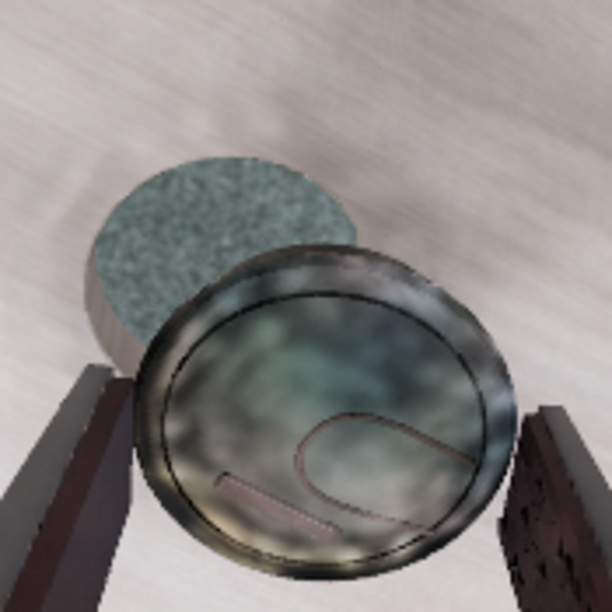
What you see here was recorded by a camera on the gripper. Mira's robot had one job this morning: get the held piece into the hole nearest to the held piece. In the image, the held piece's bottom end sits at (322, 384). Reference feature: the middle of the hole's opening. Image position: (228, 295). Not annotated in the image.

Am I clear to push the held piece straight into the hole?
Not yet. Swing the held piece's rear end 7 degrees to the right, pivoting on its leading end. Move the held piece 11.9 mm to the left and 4.7 mm nearer to the camera. Then slide it straight in.
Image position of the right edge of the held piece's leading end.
(476, 372)
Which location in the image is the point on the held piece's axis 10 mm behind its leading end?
(321, 422)
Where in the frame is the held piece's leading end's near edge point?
(307, 242)
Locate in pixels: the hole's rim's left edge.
(86, 312)
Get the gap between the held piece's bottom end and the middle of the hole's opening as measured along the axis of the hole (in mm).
22.5 mm
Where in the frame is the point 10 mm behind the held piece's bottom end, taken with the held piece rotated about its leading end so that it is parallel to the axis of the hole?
(330, 423)
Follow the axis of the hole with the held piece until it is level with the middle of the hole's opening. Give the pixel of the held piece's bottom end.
(307, 312)
